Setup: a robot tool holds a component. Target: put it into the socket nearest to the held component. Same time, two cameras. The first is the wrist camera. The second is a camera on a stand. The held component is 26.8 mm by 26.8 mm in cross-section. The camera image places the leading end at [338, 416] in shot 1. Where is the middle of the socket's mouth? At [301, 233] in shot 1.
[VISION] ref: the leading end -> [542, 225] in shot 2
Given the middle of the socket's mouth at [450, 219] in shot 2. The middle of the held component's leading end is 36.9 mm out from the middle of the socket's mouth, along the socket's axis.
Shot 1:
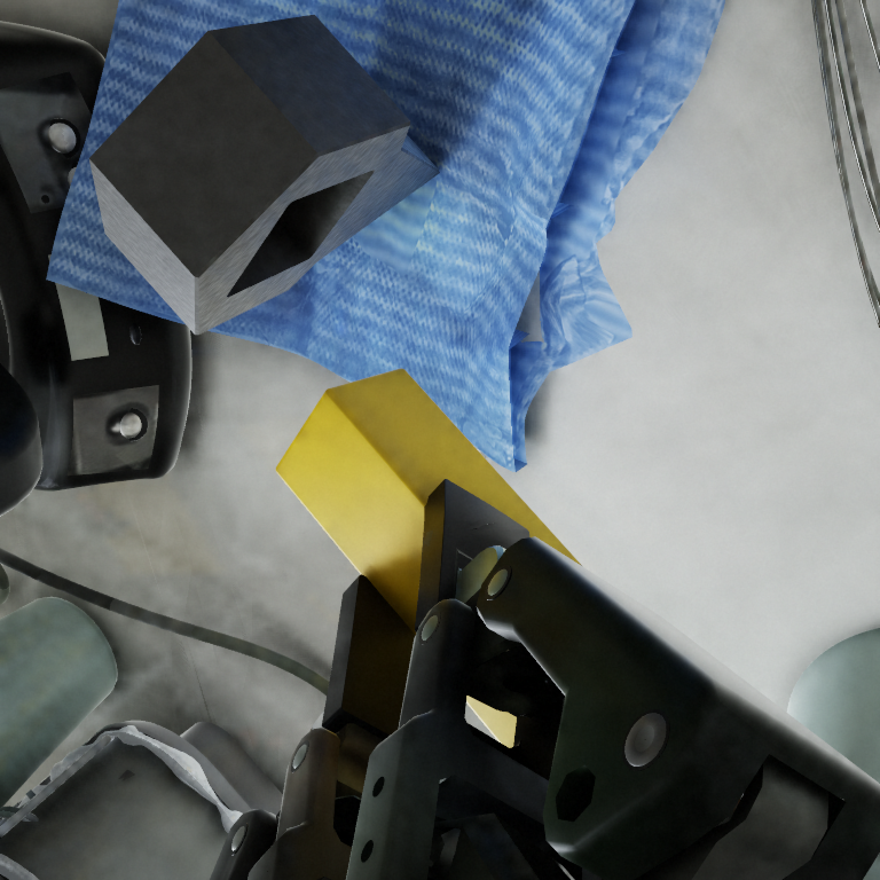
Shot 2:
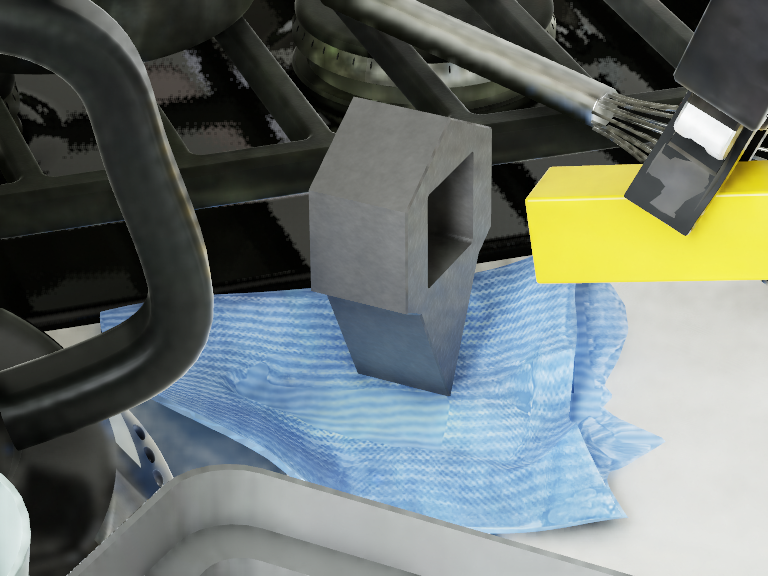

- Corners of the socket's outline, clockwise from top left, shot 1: [290, 202], [376, 168], [310, 258], [224, 298]
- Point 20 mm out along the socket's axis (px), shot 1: [360, 298]
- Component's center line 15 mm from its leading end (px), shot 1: [380, 465]
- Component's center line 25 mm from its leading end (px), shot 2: [625, 223]
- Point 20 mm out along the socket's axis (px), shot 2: [510, 233]
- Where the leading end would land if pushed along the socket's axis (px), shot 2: [428, 198]
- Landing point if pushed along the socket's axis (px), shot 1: [229, 295]
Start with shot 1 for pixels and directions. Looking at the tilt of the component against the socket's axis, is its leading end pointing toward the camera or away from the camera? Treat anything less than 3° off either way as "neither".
Away
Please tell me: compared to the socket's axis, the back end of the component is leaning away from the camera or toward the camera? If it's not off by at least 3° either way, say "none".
Toward
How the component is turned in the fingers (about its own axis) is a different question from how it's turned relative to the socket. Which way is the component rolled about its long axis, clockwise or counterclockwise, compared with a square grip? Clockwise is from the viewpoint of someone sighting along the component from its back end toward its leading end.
Counterclockwise
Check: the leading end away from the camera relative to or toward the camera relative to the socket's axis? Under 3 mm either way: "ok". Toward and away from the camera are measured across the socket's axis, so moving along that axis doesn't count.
ok
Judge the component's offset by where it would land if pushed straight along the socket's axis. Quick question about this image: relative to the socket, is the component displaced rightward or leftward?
It's displaced leftward.
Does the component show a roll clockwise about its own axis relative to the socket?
Yes
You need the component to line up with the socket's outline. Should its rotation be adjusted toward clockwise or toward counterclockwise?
It should be adjusted toward counterclockwise.
